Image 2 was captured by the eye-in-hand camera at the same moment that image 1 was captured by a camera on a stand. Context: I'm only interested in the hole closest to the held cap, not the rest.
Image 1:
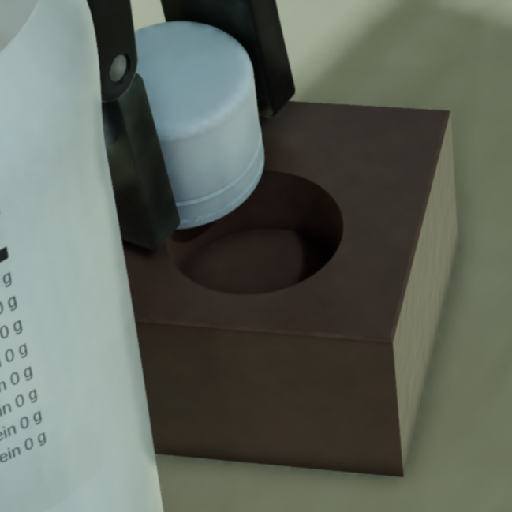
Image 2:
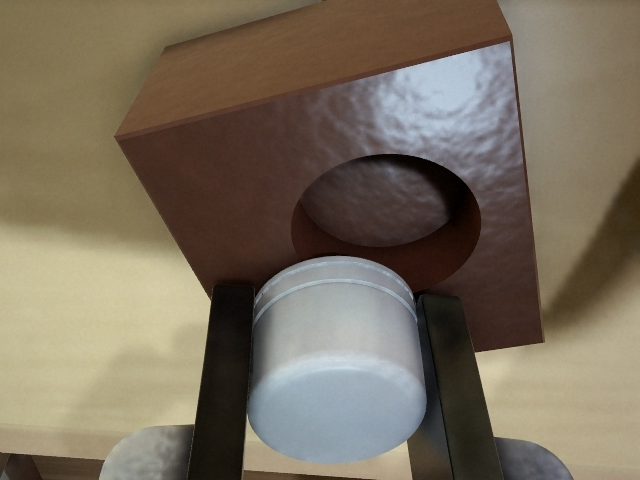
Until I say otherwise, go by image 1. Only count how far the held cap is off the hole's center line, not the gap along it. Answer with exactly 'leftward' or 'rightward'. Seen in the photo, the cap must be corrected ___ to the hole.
rightward
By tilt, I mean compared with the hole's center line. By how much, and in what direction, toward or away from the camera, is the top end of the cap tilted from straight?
5° toward the camera
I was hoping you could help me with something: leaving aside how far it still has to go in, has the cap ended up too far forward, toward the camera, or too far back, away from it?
back
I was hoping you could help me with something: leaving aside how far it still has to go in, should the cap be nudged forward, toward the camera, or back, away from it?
forward
